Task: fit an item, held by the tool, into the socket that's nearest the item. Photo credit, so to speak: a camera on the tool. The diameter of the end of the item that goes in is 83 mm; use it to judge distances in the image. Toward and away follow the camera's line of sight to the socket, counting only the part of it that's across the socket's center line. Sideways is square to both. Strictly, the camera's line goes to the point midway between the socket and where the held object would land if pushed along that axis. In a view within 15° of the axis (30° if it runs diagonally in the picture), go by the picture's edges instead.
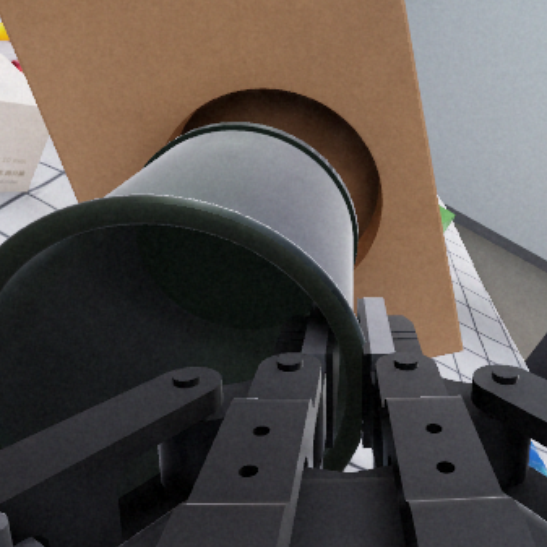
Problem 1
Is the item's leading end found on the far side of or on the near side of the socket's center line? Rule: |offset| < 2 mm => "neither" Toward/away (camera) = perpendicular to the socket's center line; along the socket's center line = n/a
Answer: far side

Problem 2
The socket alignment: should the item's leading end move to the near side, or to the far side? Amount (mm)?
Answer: near side, 11 mm

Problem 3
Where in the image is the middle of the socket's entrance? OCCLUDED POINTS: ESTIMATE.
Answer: (270, 203)

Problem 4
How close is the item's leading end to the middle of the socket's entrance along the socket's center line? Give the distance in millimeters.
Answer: 10 mm

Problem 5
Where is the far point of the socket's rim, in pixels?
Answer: (235, 296)

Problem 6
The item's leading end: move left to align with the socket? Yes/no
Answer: no

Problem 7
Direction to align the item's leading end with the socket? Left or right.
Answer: right

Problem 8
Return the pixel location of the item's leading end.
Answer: (245, 234)

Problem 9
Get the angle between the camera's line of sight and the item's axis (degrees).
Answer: 24°

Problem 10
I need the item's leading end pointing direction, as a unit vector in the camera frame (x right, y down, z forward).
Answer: [-0.05, -0.37, 0.93]

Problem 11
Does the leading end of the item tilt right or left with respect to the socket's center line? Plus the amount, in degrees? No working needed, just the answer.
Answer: right, 1°

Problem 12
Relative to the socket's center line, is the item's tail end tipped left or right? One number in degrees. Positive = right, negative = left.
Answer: -1

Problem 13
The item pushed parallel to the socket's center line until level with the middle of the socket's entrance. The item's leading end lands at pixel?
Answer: (249, 224)
